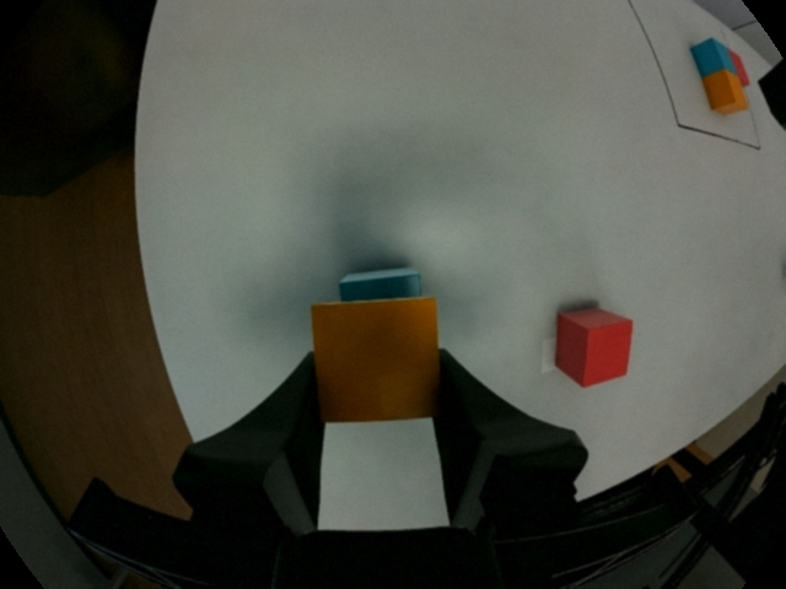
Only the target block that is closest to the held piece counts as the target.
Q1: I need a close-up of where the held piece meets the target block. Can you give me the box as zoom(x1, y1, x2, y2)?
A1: zoom(300, 170, 510, 380)
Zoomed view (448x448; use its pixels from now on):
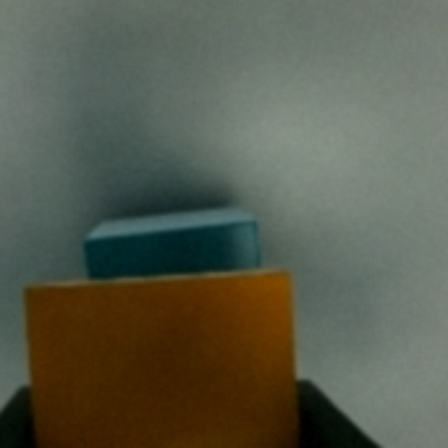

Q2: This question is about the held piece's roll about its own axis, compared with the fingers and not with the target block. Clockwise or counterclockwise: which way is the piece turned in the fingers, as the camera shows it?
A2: counterclockwise

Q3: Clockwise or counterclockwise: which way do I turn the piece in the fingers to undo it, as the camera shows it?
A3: clockwise

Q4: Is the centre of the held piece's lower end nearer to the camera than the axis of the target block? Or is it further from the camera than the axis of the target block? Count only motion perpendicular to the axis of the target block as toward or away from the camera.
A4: further

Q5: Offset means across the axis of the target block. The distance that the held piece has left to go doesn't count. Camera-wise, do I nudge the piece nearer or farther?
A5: nearer

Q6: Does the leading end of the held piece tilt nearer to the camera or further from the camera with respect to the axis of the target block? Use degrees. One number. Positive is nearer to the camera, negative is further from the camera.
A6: -10

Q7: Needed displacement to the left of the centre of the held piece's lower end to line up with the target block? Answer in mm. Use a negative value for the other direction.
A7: -2.4

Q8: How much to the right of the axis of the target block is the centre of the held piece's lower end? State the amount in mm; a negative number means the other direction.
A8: -2.4

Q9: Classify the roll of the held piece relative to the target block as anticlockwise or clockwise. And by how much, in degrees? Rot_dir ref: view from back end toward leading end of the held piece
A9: clockwise, 3 deg
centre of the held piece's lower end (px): (168, 372)
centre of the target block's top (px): (179, 314)
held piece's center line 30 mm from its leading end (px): (165, 400)
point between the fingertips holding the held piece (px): (168, 415)
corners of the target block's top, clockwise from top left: (81, 239), (257, 219), (272, 385), (105, 404)
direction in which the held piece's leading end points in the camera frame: [-0.03, 0.01, 1.00]

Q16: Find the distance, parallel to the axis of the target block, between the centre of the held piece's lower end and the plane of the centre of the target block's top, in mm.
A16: Unclear from nearly end-on: probably 8 to 24 mm. A side view would help.
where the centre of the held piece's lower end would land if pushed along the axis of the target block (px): (169, 344)
